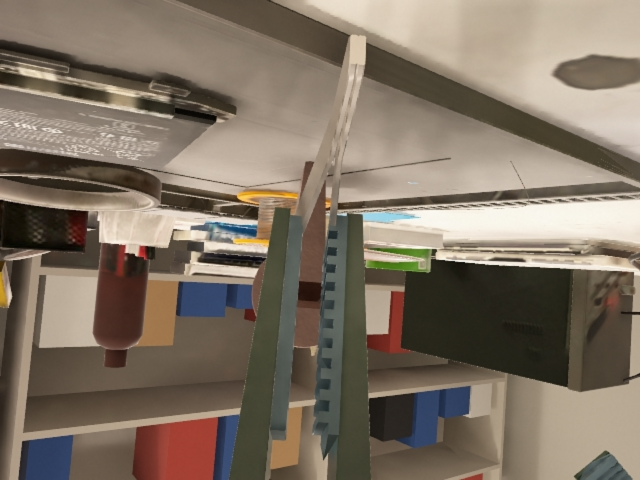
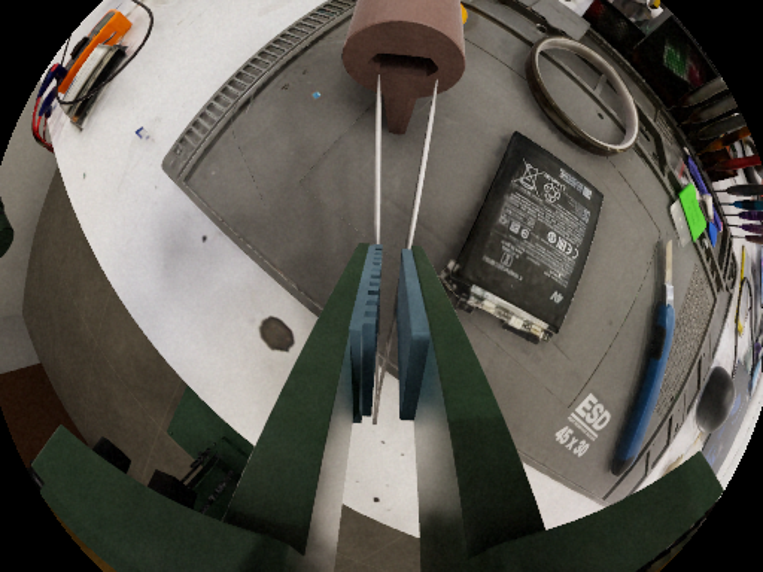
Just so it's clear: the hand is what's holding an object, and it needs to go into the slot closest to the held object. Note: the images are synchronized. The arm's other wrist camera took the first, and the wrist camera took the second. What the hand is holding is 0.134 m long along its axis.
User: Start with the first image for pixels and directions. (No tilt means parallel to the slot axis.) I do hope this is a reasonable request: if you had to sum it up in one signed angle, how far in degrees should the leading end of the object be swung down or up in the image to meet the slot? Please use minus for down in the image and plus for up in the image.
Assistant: +16°

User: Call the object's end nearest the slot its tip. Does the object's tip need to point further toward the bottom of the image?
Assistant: No

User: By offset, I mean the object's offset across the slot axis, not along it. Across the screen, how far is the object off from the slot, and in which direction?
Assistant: 2 mm to the left

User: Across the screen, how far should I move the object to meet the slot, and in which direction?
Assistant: 2 mm to the right

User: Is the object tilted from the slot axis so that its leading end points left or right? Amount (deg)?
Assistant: 1° left

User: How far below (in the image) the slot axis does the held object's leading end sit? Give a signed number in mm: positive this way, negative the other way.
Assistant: -3

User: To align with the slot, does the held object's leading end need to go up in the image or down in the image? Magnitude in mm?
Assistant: 3 mm down

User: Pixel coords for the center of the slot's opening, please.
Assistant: (304, 294)

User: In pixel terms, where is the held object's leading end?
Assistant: (300, 287)

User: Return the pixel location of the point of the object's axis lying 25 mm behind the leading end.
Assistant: (304, 270)

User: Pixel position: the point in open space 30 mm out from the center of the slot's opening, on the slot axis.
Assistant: (309, 300)

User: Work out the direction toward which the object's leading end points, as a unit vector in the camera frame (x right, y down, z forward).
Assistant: [-0.09, 0.31, 0.95]

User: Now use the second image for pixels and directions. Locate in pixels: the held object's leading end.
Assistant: (408, 76)

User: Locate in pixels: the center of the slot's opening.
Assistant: (403, 64)

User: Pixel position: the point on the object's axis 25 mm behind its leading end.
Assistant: (401, 146)

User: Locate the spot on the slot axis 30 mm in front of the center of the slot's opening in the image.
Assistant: (395, 139)

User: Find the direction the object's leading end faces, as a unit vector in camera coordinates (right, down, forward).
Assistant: [0.09, -0.95, -0.31]

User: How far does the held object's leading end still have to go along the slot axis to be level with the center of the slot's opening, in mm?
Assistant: 3 mm

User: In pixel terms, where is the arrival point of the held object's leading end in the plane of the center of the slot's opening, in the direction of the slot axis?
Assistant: (408, 70)

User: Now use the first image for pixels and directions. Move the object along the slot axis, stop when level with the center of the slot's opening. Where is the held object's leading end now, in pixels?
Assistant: (300, 287)

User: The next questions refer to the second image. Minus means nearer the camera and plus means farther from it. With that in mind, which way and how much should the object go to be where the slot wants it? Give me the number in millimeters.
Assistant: -3 mm

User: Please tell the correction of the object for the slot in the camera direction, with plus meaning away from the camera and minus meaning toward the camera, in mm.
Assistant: -3 mm

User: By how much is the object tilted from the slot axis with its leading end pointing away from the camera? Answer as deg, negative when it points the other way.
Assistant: -16

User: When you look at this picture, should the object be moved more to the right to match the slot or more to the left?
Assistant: left
